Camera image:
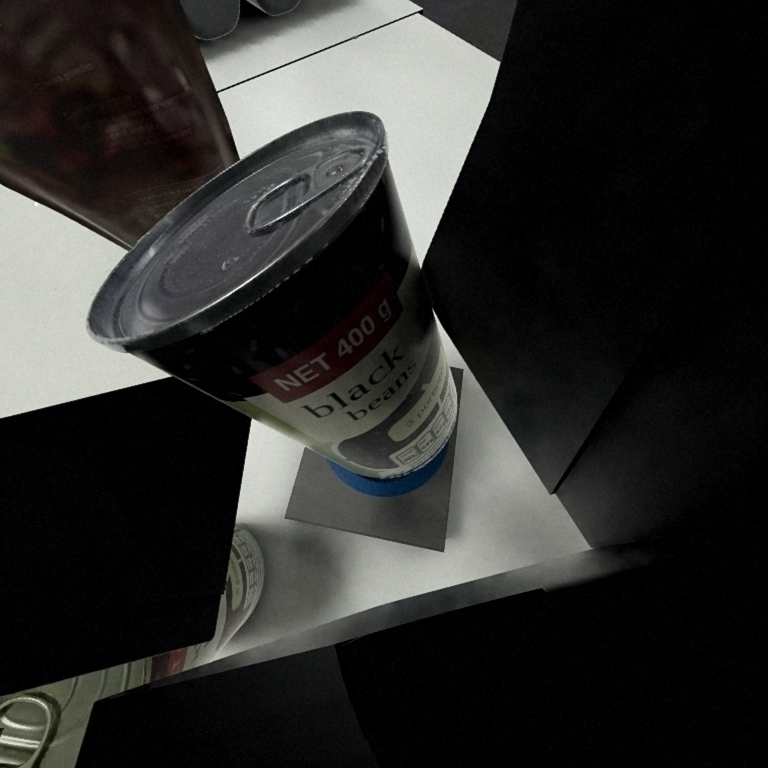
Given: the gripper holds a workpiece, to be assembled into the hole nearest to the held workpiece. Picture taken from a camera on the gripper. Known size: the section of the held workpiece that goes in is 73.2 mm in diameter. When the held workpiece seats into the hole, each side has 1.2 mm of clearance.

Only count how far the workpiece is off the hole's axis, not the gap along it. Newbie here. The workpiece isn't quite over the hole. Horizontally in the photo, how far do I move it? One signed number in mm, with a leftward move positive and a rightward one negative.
-1 mm
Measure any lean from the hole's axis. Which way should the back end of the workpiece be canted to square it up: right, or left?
It should be canted right.
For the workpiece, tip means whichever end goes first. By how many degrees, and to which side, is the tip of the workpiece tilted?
23° to the right
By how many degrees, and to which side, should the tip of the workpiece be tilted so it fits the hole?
23° to the left
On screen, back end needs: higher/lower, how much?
Lower, 12°
